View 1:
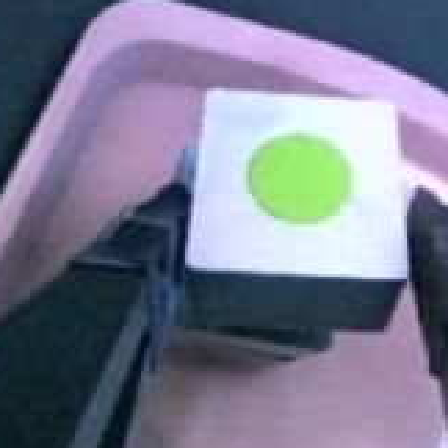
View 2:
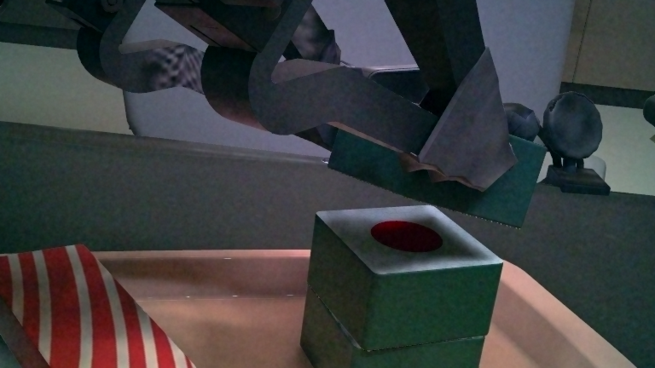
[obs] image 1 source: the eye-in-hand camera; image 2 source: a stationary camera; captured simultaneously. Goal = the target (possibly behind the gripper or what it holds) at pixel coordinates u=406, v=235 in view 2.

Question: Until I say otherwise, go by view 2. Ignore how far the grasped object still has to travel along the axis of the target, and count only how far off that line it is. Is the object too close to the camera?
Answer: Yes.
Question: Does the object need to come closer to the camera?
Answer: No.
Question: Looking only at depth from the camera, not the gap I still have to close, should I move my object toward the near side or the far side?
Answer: Toward the far side.
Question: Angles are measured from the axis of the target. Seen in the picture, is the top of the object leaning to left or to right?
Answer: right
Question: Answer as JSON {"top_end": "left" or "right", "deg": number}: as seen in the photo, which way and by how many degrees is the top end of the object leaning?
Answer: {"top_end": "right", "deg": 8}
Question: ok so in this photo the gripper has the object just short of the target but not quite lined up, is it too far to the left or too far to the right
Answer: too far to the right
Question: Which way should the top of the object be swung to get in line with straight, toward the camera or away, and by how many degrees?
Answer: Toward the camera, 18°
